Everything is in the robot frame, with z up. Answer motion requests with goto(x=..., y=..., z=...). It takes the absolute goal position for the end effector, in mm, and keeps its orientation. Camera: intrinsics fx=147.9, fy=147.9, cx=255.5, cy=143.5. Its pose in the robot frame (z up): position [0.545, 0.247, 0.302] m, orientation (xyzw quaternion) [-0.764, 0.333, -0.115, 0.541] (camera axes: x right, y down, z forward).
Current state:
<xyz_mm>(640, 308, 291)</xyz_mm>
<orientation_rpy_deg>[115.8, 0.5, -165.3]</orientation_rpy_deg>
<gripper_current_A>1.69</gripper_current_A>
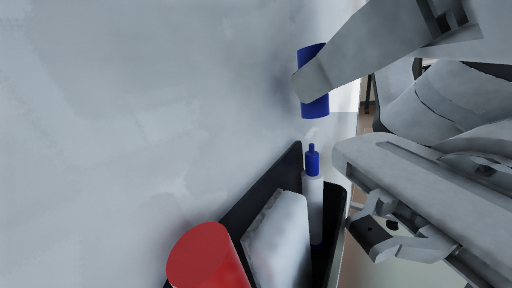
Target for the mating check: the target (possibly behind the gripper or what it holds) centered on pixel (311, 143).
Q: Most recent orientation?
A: [115.8, 0.5, -165.3]

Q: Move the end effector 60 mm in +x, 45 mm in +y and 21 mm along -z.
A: goto(x=700, y=353, z=270)
